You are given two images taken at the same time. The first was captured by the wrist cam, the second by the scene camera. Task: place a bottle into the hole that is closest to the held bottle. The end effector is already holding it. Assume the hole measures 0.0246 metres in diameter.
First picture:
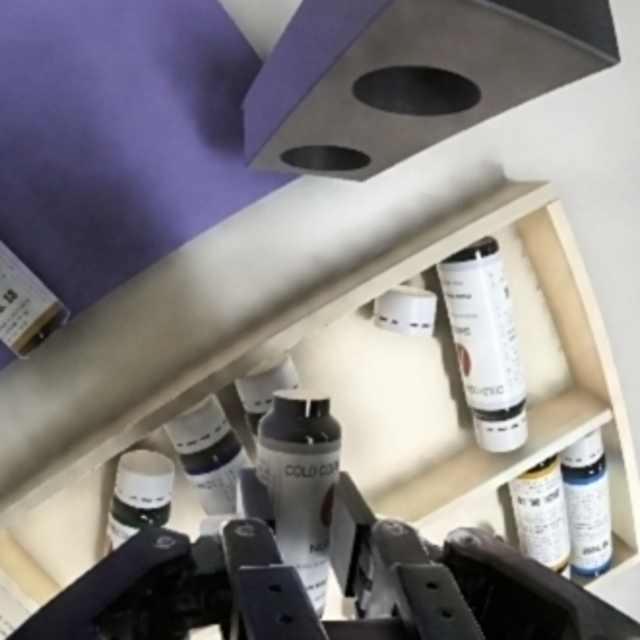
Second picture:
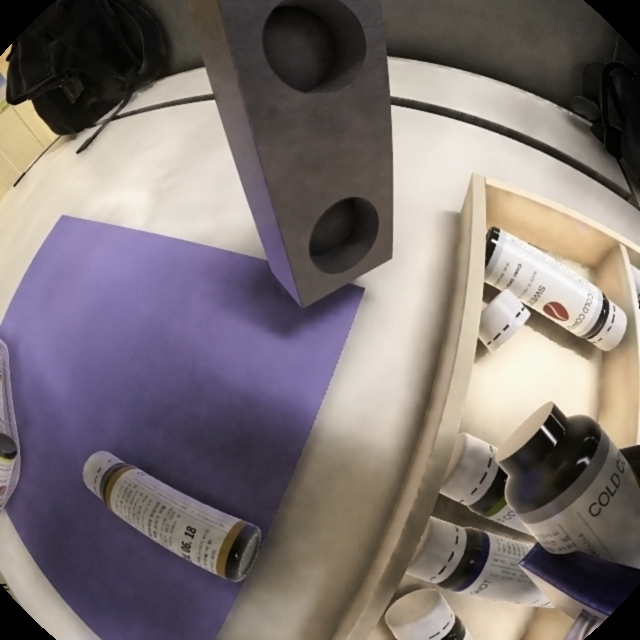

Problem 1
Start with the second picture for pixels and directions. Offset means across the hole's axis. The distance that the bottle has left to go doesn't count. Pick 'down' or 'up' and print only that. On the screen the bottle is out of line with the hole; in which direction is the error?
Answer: down
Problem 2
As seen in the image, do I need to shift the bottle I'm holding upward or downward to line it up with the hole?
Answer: upward
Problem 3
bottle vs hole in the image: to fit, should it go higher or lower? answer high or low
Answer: high
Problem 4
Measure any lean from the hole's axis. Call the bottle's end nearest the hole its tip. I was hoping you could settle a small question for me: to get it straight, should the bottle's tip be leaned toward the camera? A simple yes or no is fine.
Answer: No
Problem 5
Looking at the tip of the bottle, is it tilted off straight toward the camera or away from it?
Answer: Toward
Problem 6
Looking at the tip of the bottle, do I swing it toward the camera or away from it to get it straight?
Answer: Away
